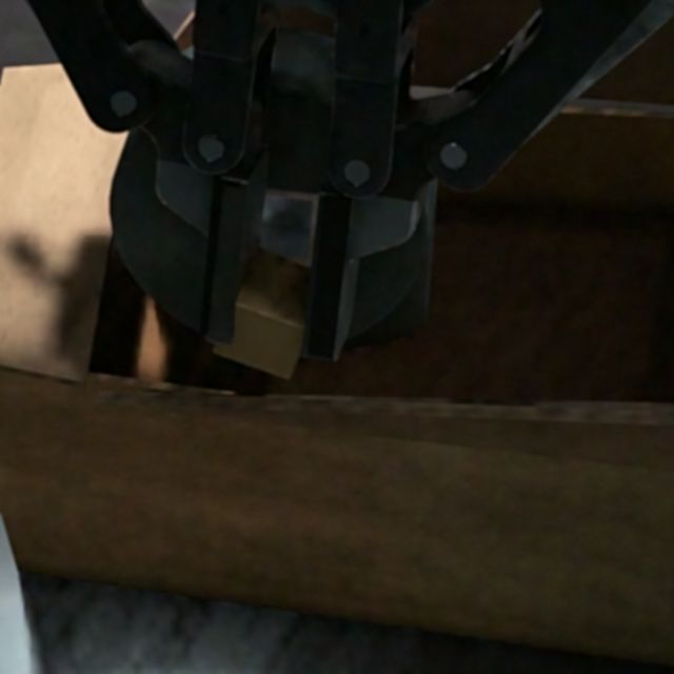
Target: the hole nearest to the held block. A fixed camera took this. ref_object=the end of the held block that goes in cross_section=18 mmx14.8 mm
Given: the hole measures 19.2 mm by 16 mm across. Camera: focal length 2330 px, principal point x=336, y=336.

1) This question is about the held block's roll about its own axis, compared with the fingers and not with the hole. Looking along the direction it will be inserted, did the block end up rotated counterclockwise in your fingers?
No

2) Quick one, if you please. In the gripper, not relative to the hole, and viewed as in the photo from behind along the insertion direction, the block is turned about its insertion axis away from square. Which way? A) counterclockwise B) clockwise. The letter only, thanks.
B

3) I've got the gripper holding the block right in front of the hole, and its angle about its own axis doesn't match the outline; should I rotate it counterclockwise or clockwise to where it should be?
Rotate it 15.1° counterclockwise.

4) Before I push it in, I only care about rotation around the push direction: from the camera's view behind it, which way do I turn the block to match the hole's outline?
Counterclockwise

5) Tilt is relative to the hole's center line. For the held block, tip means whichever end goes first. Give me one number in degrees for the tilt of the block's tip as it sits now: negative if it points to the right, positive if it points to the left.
-6.4°

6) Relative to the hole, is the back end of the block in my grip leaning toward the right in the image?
No

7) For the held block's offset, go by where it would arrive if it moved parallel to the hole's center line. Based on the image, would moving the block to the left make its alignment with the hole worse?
No
